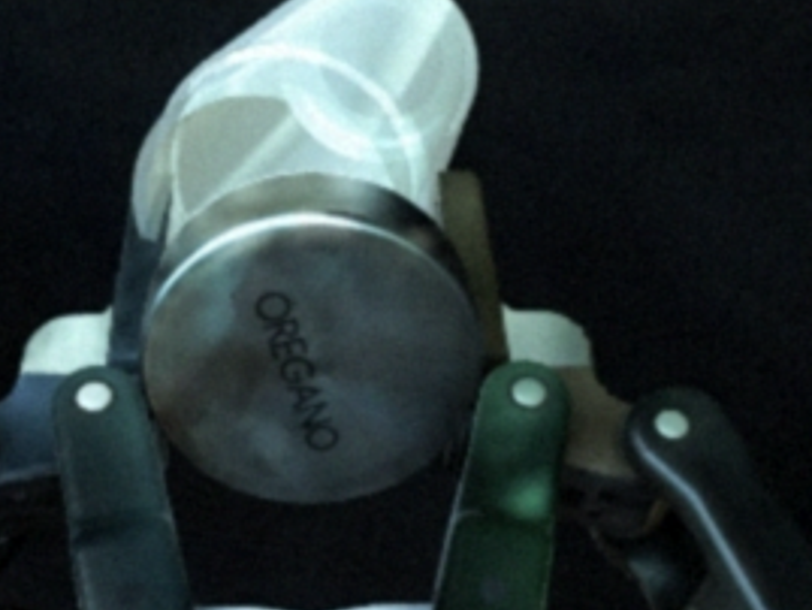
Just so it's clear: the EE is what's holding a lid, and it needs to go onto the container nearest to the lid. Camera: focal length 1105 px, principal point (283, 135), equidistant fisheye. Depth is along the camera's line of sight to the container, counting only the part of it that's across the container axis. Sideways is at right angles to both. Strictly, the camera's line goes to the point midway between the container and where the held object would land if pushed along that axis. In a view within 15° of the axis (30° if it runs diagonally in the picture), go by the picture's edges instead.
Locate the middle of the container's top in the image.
(260, 214)
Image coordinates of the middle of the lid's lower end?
(309, 318)
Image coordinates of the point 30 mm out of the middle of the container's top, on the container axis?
(186, 313)
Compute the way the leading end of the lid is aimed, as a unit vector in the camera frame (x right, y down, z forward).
[0.00, -0.37, 0.93]
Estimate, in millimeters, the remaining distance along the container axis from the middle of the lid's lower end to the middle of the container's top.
6.1 mm
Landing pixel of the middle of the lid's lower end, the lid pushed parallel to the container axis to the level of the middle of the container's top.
(320, 298)
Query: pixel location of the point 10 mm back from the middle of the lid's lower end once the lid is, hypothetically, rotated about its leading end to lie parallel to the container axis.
(290, 354)
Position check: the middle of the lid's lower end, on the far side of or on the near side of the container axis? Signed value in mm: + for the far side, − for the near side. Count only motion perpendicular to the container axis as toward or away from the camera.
+6.3
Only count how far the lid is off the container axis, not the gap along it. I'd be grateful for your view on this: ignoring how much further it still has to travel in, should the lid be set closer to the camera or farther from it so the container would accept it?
closer
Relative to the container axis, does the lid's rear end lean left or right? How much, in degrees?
Right, 14.7 degrees
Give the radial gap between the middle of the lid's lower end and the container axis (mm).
14.7 mm
